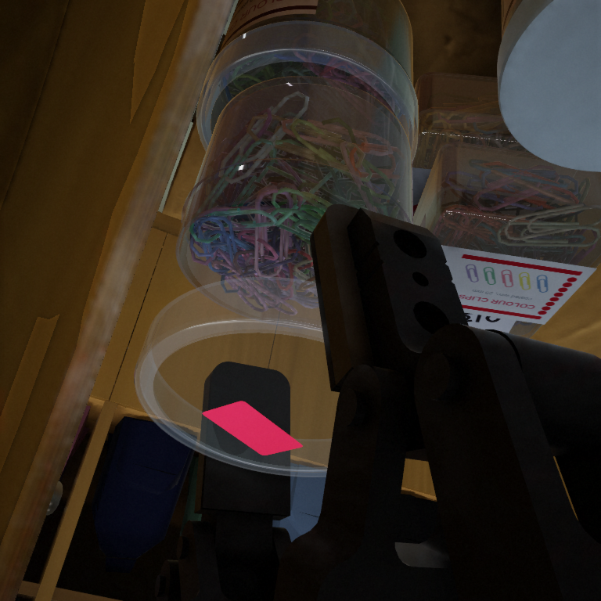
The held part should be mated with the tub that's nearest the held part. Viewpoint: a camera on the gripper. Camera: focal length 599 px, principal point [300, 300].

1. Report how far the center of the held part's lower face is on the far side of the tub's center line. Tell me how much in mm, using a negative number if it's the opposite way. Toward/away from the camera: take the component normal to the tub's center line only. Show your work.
Leading end at [286, 372], tub at [291, 275]
Gap along the axis ≈ 28.3 mm
Pushed straight on, it lands at [303, 263]
Its miss has a component of 14.4 px towards the camera
Scale that way ≈ 2.21 px/mm
Offset = 14.4 / 2.21 = 6.5 mm
Final answer: -6.5
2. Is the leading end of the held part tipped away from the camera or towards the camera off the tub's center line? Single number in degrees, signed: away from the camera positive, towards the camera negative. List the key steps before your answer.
Leading end at [286, 372]
10 mm back along its center line: [280, 413]
If it were straight, that would be at [279, 417]
The difference has a component of 3.0 px towards the camera
At about 1.57 px/mm, that's 3.0 / 1.57 = 1.9 mm
Its rear end leans asin(1.9 / 10) = 11° that way, so its leading end points away from the camera
Final answer: 11
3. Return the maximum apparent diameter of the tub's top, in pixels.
216 px
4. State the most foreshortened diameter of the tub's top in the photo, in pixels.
114 px
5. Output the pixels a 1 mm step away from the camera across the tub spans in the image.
2.1
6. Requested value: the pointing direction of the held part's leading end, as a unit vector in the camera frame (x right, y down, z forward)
[0.11, -0.75, 0.65]
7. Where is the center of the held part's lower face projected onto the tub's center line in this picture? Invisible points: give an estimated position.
[274, 382]
